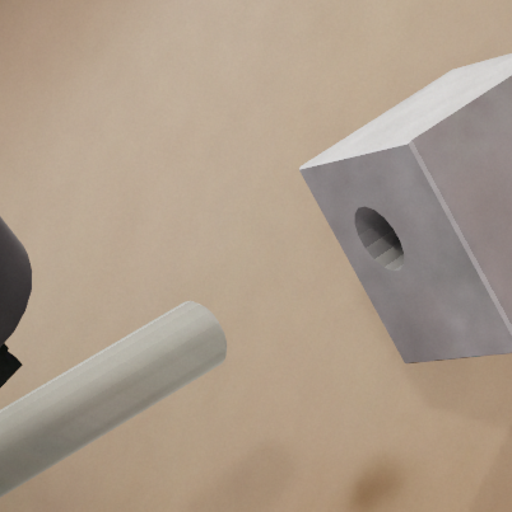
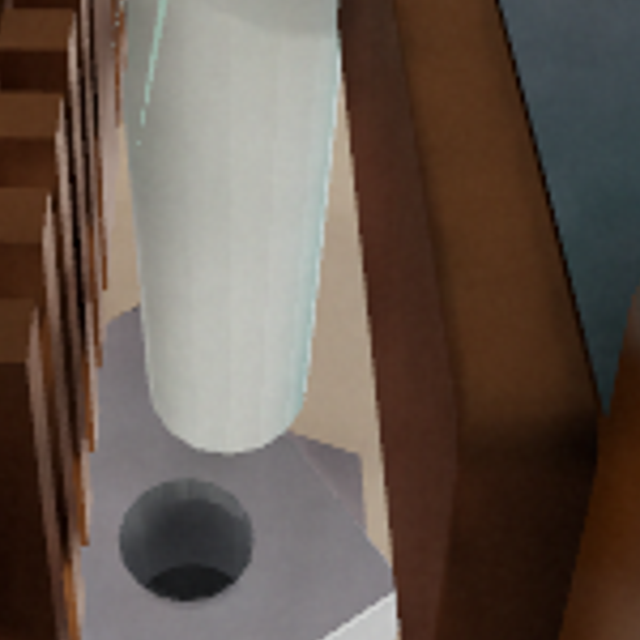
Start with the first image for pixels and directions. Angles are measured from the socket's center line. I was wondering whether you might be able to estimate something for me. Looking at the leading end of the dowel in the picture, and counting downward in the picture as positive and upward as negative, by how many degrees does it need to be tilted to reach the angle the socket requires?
-2.5°
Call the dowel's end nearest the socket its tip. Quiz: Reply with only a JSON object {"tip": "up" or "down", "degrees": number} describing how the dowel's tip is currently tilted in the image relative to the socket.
{"tip": "down", "degrees": 2.5}
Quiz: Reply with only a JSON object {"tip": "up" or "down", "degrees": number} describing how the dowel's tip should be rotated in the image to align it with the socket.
{"tip": "up", "degrees": 2.5}
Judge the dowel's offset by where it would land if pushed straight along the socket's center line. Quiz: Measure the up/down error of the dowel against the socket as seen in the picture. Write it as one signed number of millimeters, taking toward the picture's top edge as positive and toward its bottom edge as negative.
+2.8 mm
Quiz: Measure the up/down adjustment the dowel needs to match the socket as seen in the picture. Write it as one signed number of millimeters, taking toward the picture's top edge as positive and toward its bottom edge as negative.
-2.8 mm
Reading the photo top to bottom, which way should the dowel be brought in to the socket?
Toward the bottom
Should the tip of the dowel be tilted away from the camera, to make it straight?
No
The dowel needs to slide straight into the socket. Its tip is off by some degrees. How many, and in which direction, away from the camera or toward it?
1.9 degrees, away from the camera.
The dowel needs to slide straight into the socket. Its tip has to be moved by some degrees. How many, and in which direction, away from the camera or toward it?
1.9 degrees, toward the camera.
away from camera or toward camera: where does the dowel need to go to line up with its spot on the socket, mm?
toward camera, 2.2 mm
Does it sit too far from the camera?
Yes.
